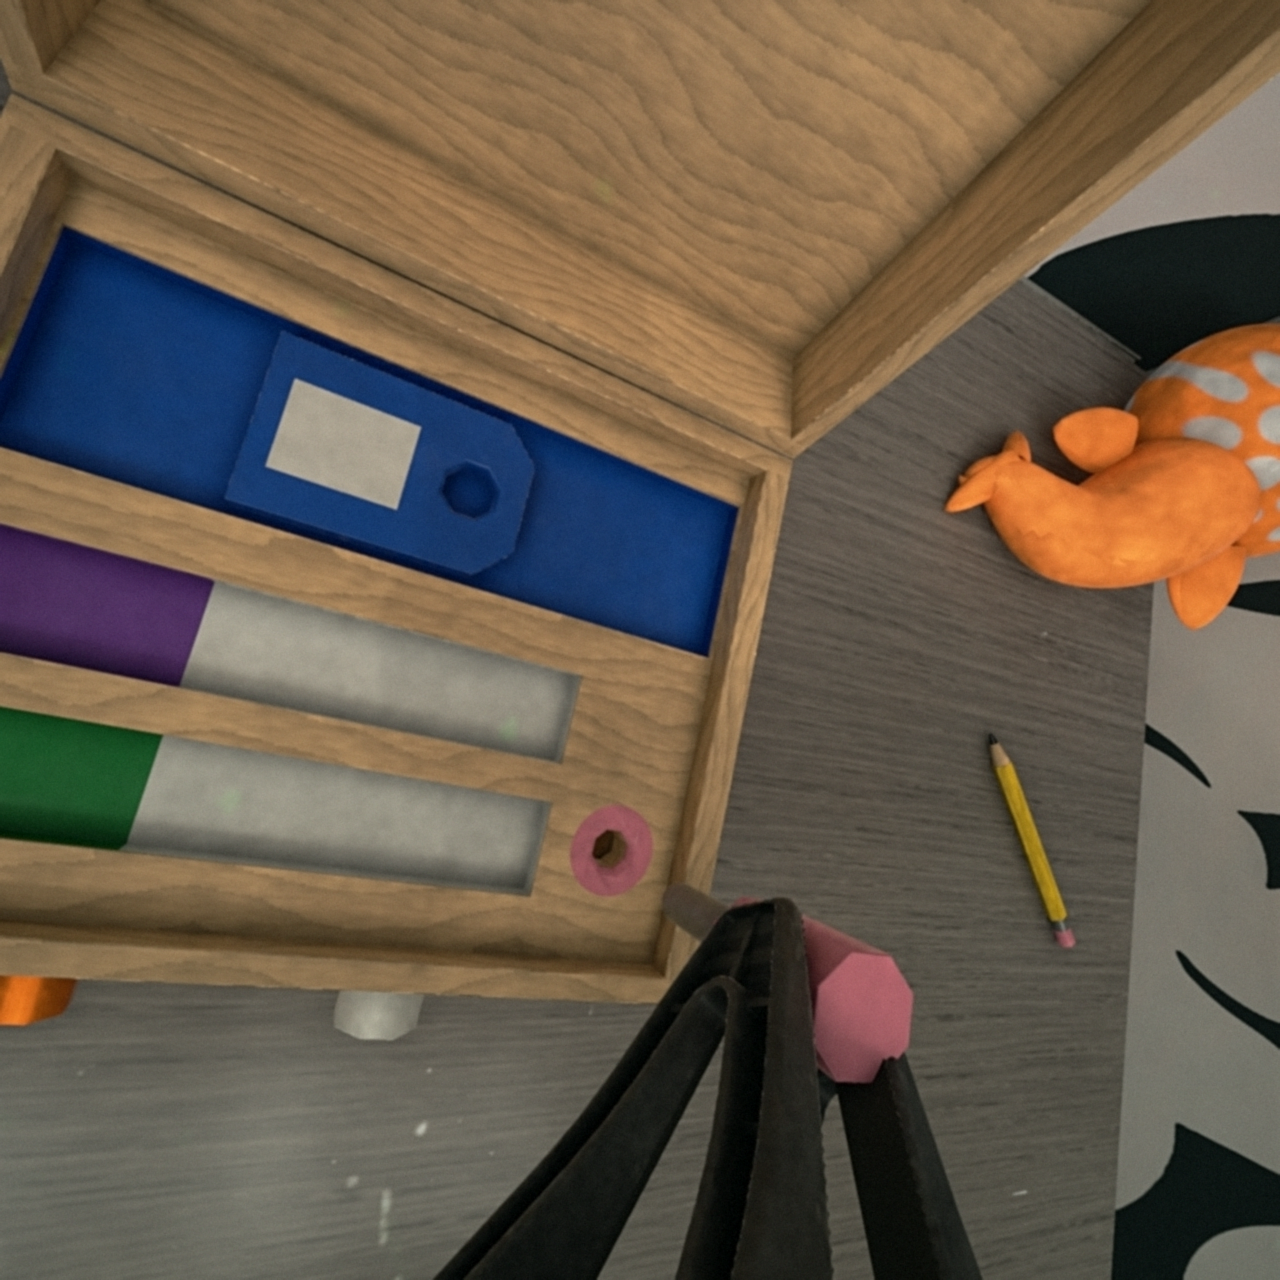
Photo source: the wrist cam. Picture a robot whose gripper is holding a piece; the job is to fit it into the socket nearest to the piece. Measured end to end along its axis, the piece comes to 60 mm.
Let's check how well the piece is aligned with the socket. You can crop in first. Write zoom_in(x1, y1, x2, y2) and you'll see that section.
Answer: zoom_in(540, 790, 730, 980)
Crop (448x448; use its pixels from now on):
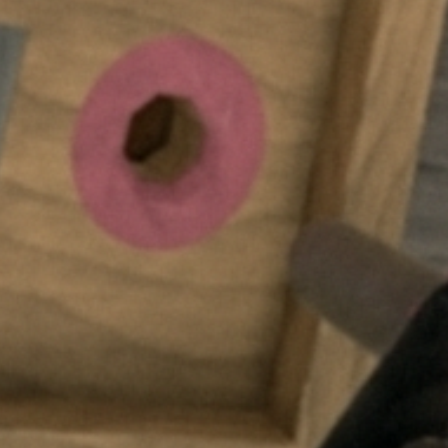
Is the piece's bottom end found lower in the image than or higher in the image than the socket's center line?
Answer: lower
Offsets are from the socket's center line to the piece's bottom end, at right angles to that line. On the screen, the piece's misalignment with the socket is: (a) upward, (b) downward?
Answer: (b) downward
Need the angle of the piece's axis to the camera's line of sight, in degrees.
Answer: 27
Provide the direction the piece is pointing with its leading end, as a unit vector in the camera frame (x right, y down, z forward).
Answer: [-0.35, 0.13, 0.93]
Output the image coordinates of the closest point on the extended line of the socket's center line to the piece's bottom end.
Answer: (282, 213)
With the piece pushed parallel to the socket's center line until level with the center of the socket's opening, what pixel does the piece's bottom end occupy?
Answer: (196, 178)
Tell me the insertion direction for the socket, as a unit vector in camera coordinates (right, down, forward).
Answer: [-0.42, 0.06, 0.91]
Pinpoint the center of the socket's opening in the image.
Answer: (171, 142)
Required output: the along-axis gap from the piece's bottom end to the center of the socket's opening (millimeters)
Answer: 26
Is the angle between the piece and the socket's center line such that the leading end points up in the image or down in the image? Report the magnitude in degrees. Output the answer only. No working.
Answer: 4° down
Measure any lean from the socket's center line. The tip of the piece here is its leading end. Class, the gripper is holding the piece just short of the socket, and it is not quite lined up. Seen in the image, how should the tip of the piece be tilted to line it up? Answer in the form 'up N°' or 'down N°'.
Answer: up 4°
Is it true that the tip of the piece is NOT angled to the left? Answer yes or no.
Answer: yes
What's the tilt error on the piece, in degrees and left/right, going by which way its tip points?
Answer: 4° right
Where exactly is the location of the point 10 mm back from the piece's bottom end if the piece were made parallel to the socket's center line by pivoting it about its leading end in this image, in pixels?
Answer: (367, 291)
